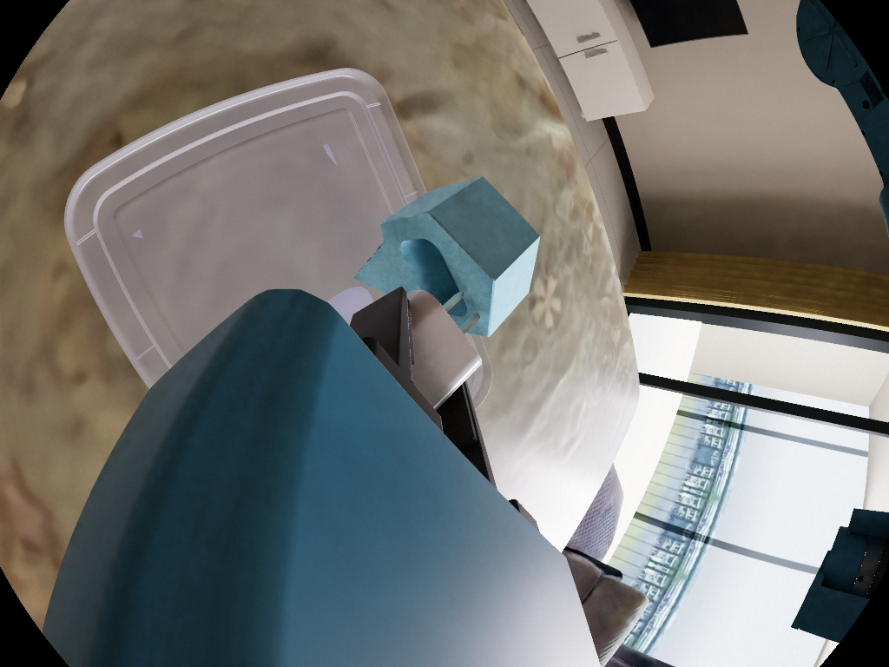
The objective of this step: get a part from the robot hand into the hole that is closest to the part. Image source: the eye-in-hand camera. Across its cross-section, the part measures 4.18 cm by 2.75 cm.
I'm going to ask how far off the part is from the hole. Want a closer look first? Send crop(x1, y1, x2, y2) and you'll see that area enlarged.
crop(390, 160, 620, 390)
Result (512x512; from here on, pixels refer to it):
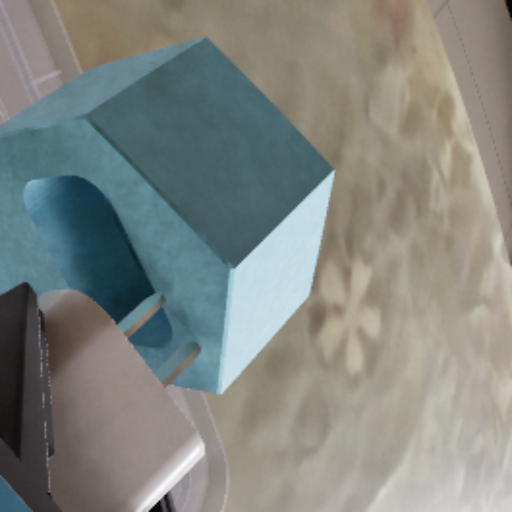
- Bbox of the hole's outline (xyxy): [23, 176, 171, 348]
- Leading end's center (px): (179, 319)

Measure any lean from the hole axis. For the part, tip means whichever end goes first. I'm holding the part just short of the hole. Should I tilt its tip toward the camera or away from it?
Away from the camera.

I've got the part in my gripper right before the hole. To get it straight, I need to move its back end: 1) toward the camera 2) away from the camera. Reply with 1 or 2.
1

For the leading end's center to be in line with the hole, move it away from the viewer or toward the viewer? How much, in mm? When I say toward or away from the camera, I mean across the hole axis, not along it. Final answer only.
Away, 11.7 mm

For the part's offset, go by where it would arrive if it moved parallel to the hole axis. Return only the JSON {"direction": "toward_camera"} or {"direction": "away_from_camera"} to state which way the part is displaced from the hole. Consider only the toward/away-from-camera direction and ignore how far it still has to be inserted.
{"direction": "toward_camera"}
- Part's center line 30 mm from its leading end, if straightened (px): (80, 417)
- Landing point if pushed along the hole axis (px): (183, 315)

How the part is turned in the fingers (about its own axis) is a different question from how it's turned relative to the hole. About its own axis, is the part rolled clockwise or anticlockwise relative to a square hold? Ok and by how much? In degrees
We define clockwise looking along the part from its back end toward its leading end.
Anticlockwise, 12°
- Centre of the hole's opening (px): (96, 265)
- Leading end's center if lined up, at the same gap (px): (92, 269)
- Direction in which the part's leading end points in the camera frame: [0.70, -0.67, 0.26]
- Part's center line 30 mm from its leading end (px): (72, 421)

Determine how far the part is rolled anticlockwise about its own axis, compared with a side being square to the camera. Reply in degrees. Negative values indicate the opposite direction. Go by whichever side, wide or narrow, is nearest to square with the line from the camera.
-21

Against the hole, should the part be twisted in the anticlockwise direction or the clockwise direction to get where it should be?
clockwise

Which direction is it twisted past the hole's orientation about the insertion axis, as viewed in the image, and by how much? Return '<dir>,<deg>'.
counterclockwise,12
